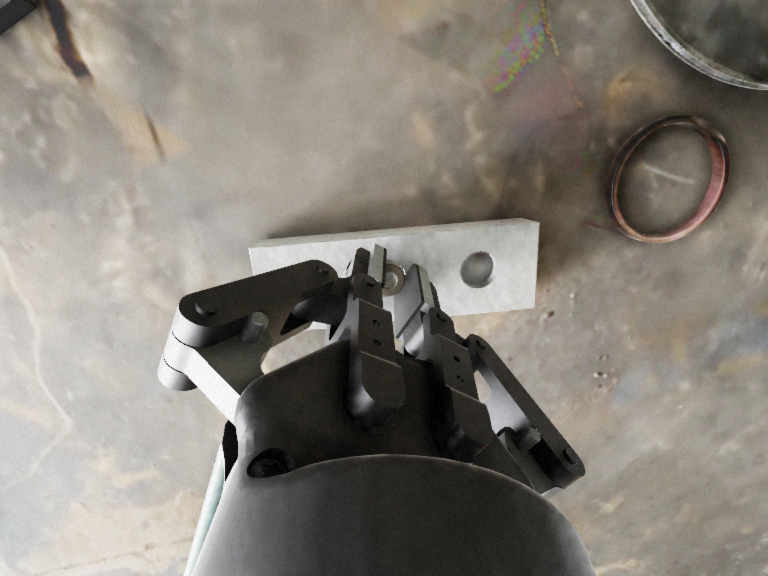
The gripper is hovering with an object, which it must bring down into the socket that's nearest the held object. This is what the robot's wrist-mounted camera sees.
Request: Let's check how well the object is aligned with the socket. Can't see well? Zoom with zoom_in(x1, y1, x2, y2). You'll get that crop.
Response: zoom_in(340, 220, 440, 320)
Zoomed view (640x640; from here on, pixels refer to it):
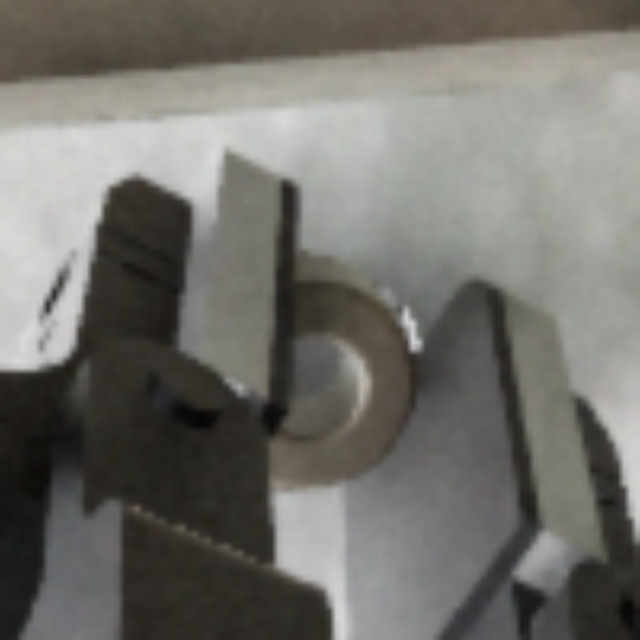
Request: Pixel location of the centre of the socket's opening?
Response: (299, 375)
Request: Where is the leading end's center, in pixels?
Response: (293, 351)
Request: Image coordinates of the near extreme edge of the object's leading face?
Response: (262, 254)
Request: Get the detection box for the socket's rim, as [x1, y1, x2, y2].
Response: [174, 254, 422, 493]
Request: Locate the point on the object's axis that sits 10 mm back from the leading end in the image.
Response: (309, 385)
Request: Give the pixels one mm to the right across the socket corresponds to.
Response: 12.1
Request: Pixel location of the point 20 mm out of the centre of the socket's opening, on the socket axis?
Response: (322, 448)
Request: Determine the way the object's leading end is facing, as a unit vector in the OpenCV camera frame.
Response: [-0.12, -0.30, 0.95]
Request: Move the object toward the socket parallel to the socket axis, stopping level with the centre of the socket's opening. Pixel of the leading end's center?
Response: (290, 342)
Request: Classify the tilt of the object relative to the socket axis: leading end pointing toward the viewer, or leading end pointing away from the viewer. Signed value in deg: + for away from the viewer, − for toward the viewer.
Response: -1
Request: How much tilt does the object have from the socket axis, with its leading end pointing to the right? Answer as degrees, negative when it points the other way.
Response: -2
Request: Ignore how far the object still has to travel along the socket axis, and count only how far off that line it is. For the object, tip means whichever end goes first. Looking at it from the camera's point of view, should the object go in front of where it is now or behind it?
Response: behind
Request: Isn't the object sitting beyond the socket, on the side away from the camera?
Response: No
